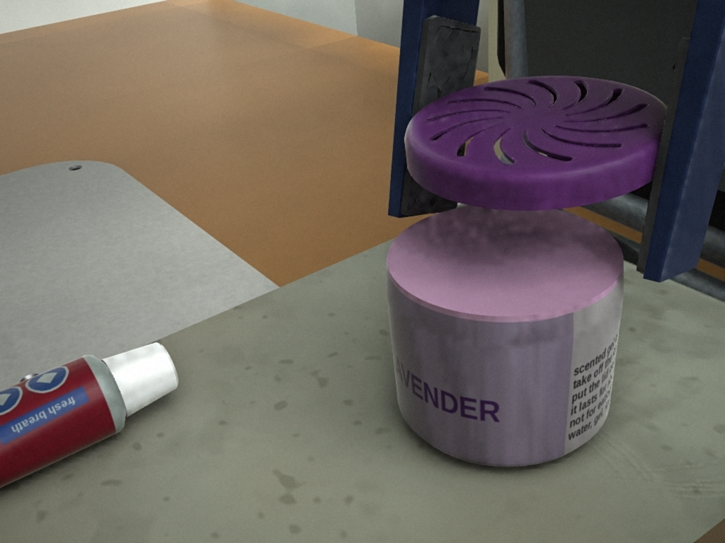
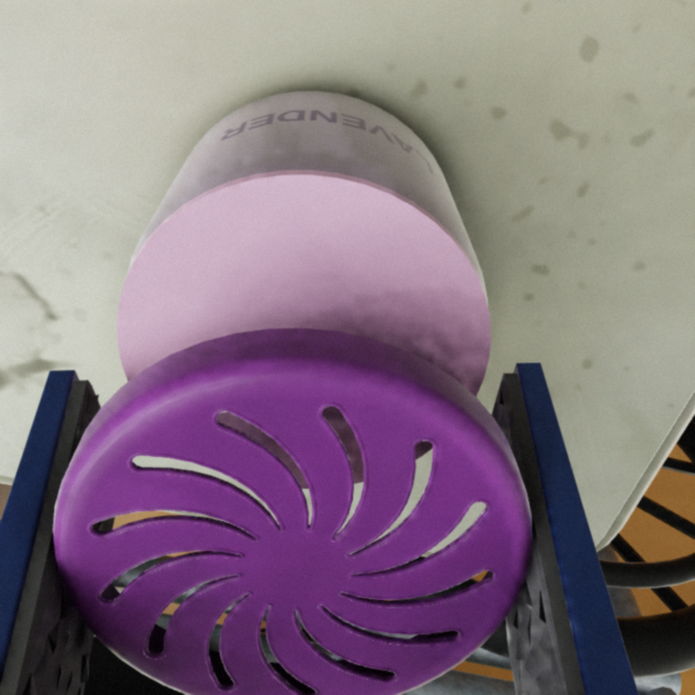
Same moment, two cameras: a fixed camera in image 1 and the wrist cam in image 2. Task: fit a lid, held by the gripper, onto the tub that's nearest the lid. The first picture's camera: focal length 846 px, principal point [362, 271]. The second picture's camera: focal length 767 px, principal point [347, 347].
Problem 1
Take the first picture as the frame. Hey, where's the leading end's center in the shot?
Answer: [535, 150]
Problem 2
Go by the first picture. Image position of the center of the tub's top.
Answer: [502, 253]
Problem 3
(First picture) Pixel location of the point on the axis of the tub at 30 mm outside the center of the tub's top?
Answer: [503, 137]
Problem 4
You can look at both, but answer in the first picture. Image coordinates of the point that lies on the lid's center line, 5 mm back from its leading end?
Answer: [534, 130]
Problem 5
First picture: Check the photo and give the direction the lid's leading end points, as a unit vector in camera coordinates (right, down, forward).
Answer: [0.12, 0.85, 0.52]
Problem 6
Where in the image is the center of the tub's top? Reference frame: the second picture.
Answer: [304, 352]
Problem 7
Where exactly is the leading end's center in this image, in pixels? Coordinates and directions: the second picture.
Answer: [297, 525]
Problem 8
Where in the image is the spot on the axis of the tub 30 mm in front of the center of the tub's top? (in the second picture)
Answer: [295, 491]
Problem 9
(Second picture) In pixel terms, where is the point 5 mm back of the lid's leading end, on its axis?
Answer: [296, 551]
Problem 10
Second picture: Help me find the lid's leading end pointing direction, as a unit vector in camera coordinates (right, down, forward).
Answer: [-0.03, -0.50, 0.86]
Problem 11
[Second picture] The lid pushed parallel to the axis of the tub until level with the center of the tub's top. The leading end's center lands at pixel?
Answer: [303, 424]
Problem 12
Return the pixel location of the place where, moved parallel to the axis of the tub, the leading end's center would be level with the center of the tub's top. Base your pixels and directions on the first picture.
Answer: [533, 231]
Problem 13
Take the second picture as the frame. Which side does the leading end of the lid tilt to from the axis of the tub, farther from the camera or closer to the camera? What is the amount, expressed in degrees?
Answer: Farther, 3°
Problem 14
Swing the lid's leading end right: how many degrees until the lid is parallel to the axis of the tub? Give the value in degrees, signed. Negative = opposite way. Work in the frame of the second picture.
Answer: 1
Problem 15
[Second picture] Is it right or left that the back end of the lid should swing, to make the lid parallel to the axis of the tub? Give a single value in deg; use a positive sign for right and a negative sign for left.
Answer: -1
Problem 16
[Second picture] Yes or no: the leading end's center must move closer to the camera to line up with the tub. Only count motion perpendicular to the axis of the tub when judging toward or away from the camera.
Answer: Yes
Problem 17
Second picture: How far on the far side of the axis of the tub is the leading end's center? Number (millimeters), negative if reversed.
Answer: 14.1
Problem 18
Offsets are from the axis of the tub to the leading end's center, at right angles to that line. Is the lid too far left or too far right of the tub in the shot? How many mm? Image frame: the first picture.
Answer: Right, 7.4 mm
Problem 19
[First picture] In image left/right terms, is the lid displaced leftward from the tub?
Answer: No
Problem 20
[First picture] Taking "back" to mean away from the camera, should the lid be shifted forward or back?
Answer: forward
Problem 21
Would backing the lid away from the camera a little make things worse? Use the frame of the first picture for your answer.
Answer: Yes
